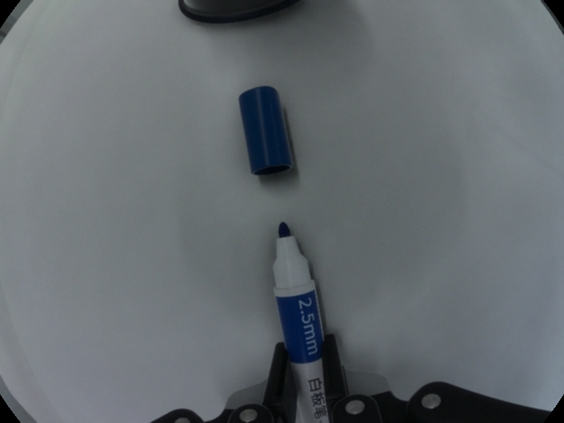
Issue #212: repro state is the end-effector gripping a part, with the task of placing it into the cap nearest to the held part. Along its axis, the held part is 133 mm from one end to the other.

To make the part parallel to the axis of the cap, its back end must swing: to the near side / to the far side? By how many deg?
far side, 7 deg
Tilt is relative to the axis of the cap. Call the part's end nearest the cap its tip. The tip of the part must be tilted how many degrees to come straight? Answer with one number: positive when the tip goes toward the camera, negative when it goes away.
+7°
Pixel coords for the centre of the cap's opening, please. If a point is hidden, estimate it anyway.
(272, 170)
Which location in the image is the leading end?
(282, 221)
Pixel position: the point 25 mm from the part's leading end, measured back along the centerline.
(294, 286)
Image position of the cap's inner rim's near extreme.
(271, 166)
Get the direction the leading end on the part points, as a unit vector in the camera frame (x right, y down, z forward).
[-0.18, -0.97, 0.15]
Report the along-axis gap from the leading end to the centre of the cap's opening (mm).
19.8 mm
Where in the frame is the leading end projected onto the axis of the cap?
(281, 222)
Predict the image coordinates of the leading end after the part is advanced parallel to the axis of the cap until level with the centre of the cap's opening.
(273, 171)
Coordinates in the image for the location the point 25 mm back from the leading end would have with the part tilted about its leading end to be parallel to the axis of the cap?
(293, 284)
